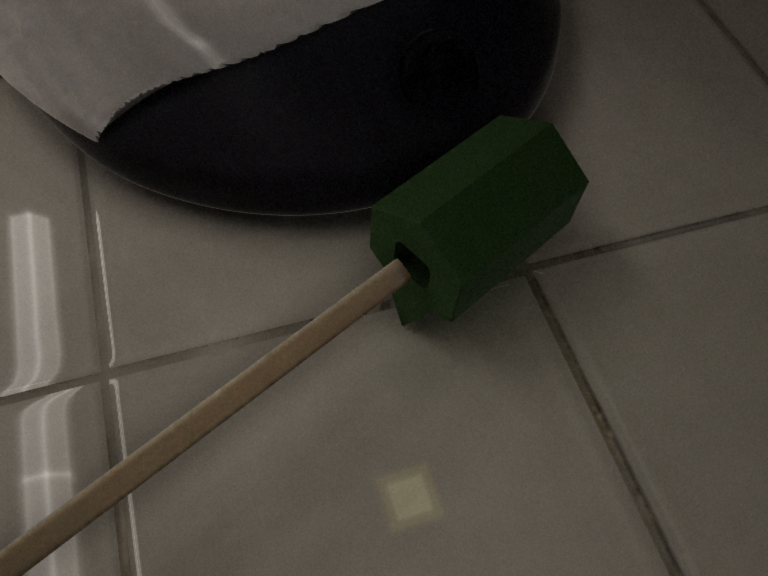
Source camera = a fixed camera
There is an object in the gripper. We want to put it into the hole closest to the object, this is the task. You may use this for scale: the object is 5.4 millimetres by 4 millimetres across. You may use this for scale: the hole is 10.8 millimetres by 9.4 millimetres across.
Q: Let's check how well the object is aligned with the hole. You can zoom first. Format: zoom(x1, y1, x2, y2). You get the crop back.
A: zoom(310, 200, 490, 380)
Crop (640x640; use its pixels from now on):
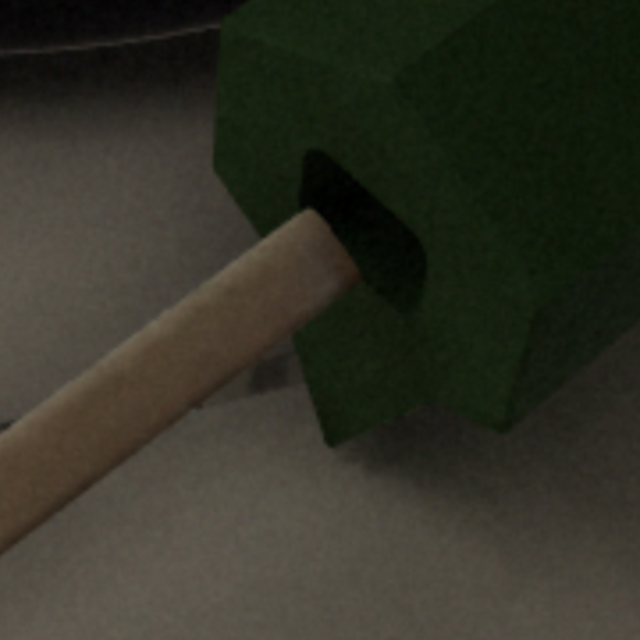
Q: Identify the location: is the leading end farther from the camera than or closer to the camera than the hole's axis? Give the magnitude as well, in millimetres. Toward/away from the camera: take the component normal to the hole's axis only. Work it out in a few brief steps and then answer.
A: Leading end at (326, 249), hole at (361, 233)
Gap along the axis ≈ 3.9 mm
Pushed straight in, it lands at (373, 213)
Its miss has a component of 21.5 px closer to the camera
Scale that way ≈ 7.09 px/mm
Offset = 21.5 / 7.09 = 3.0 mm
Final answer: closer, 3.0 mm
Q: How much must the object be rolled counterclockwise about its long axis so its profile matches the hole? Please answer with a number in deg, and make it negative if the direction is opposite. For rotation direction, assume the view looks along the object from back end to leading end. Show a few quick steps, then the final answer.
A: Across its leading end, its midline runs from (300, 212) to (352, 286)
Matched to the hole, that would run from (295, 221) to (358, 278)
So it's rolled about 26° clockwise
Final answer: +26
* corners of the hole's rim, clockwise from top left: (306, 135), (431, 248), (415, 328), (296, 219)
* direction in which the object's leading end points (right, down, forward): [0.73, -0.55, 0.41]
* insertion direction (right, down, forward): [0.73, -0.57, 0.38]
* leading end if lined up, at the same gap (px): (315, 268)
